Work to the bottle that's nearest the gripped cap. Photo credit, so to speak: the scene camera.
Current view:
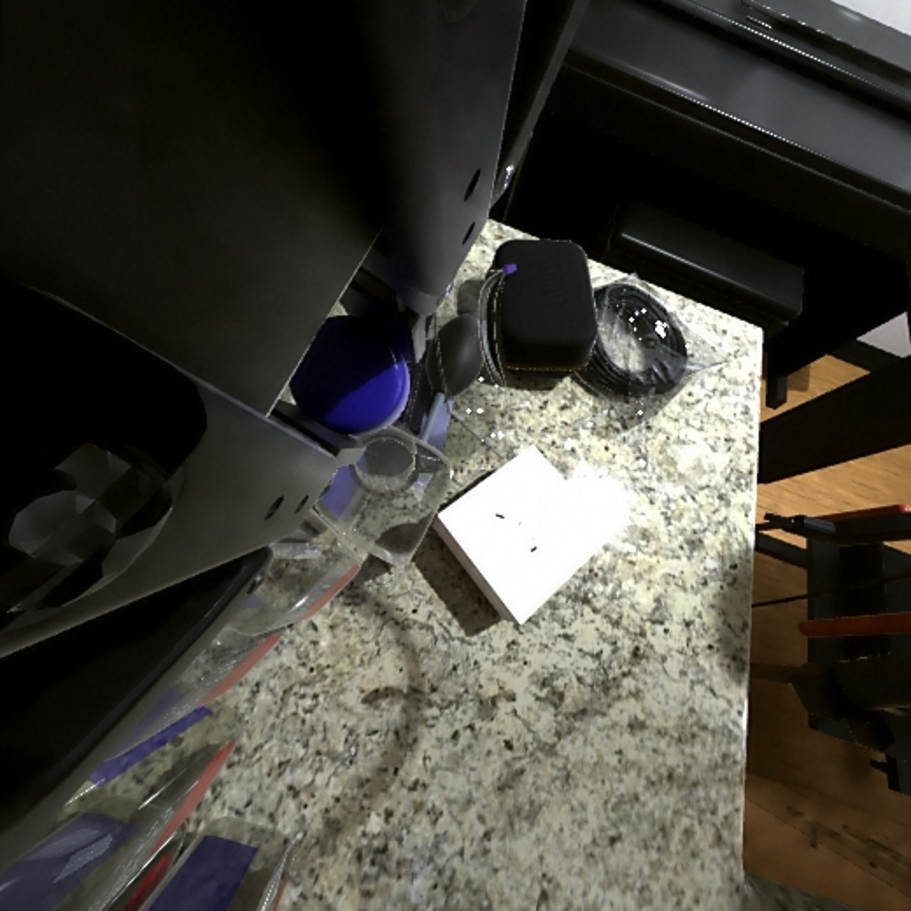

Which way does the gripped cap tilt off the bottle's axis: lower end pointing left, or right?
right

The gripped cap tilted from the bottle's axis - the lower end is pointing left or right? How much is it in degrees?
right, 8°

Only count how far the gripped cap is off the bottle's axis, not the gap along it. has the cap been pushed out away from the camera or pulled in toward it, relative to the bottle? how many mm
pushed out away from the camera, 7.0 mm

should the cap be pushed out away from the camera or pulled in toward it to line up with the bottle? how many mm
pulled in toward the camera, 7.0 mm

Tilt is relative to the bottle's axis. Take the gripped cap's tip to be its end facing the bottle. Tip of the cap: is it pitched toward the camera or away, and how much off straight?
Away, 22°

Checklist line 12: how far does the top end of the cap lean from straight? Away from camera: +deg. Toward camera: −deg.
-22°

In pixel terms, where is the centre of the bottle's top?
(383, 446)

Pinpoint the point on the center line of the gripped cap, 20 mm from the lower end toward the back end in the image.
(344, 373)

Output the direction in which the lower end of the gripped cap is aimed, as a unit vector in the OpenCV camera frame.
[-0.08, -0.10, 0.99]

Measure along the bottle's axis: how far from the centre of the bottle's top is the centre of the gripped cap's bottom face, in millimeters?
35.7 mm

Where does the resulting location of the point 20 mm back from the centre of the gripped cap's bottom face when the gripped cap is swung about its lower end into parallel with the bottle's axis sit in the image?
(351, 342)

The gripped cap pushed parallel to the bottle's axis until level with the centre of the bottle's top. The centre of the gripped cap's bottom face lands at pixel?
(367, 432)

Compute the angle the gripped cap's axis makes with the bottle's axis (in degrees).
23°
